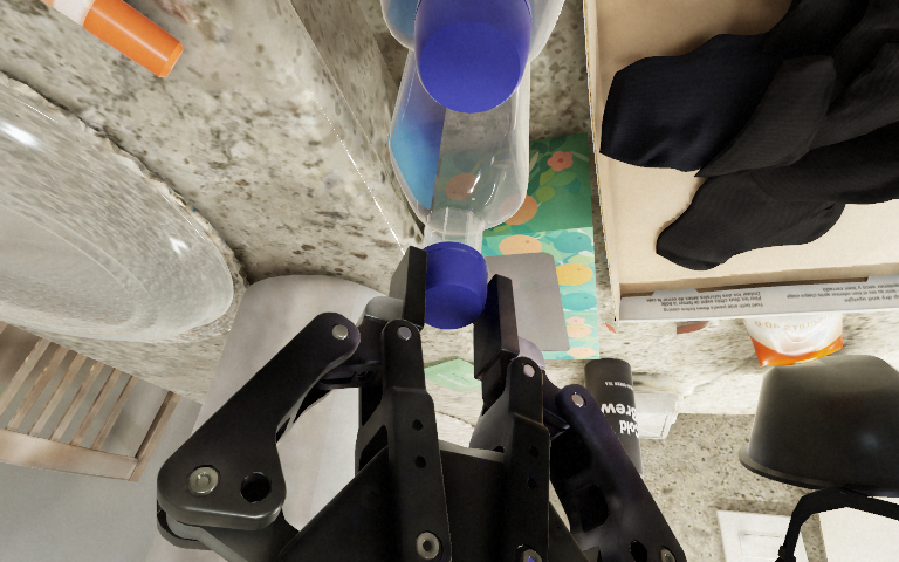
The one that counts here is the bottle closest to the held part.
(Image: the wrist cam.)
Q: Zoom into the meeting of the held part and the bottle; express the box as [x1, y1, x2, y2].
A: [370, 230, 530, 390]
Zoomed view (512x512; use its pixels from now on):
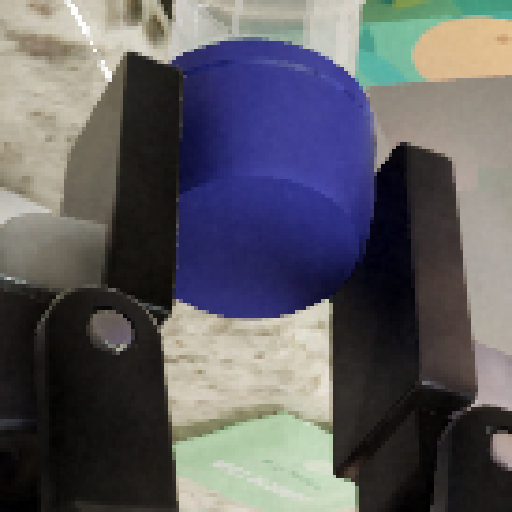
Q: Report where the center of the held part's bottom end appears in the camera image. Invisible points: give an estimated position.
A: (251, 128)
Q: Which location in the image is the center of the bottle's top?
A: (256, 91)
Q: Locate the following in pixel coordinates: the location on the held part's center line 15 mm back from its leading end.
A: (251, 212)
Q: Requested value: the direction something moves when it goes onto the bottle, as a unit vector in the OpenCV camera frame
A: [0.10, -0.85, 0.51]
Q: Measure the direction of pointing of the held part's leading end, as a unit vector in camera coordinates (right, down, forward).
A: [-0.01, -0.69, 0.72]
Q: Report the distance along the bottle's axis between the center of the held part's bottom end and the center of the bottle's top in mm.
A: 7 mm
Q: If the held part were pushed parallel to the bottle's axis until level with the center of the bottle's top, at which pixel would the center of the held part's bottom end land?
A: (257, 81)
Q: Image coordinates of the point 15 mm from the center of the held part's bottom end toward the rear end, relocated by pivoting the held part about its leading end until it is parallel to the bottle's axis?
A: (239, 230)
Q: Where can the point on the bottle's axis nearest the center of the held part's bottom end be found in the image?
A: (250, 138)
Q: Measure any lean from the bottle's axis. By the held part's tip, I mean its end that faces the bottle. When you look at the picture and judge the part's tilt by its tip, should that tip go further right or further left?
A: The tip should go further right.
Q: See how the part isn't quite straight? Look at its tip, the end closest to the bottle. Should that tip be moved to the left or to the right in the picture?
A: Right
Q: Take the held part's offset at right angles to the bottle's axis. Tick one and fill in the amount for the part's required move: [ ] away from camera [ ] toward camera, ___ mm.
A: Away from camera, 2 mm
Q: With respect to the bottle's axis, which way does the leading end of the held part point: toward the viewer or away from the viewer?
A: Away
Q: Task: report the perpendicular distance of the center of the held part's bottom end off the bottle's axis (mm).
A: 2
